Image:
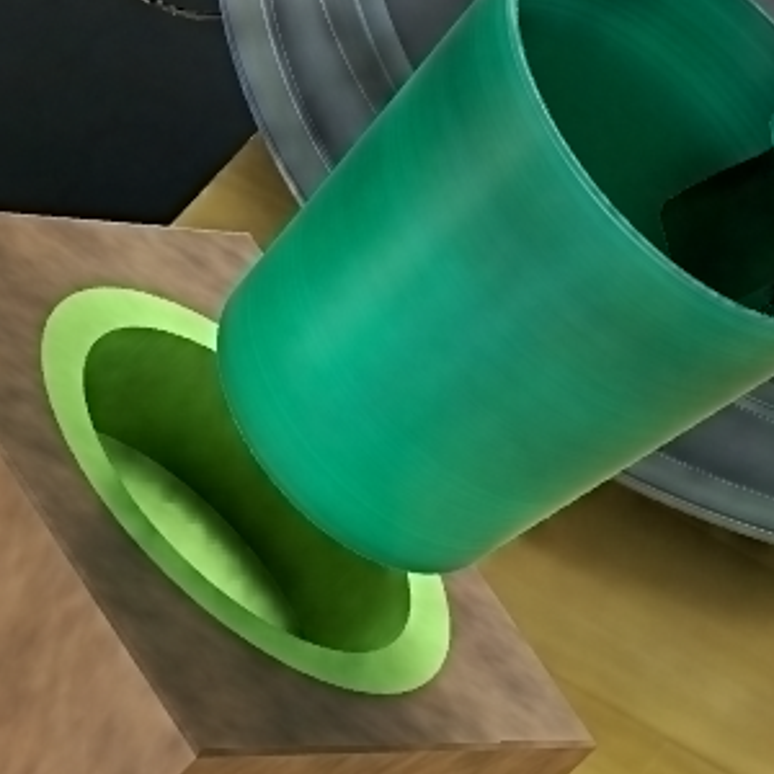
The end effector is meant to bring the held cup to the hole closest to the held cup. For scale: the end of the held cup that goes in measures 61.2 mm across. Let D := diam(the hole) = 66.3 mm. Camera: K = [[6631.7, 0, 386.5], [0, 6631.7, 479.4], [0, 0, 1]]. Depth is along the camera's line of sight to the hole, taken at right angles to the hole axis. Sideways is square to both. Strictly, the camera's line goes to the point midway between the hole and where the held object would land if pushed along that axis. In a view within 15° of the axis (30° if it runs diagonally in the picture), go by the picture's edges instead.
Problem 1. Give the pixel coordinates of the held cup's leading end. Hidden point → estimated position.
(351, 428)
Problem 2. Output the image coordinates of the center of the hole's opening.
(248, 487)
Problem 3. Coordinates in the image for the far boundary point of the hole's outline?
(312, 424)
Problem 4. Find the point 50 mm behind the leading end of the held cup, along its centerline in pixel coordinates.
(560, 245)
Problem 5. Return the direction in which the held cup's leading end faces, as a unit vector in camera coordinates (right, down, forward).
[-0.63, 0.55, 0.55]
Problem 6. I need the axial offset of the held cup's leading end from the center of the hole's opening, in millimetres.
21.2 mm
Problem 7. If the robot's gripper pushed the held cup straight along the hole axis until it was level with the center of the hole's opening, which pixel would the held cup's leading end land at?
(264, 515)
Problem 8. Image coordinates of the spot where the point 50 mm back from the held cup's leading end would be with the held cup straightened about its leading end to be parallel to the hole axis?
(563, 216)
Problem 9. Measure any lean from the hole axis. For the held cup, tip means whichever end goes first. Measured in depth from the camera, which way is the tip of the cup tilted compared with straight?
Away from the camera
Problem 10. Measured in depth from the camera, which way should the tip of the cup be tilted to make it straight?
Toward the camera
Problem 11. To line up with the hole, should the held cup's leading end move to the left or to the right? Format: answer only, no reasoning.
left
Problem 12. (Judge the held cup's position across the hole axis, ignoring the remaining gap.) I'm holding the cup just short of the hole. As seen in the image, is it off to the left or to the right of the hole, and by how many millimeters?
To the right, 4.8 mm
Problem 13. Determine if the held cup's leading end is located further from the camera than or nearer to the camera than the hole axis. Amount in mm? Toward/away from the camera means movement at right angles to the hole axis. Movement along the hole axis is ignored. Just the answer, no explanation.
nearer, 3.0 mm
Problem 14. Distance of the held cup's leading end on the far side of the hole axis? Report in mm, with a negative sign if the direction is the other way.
-3.0
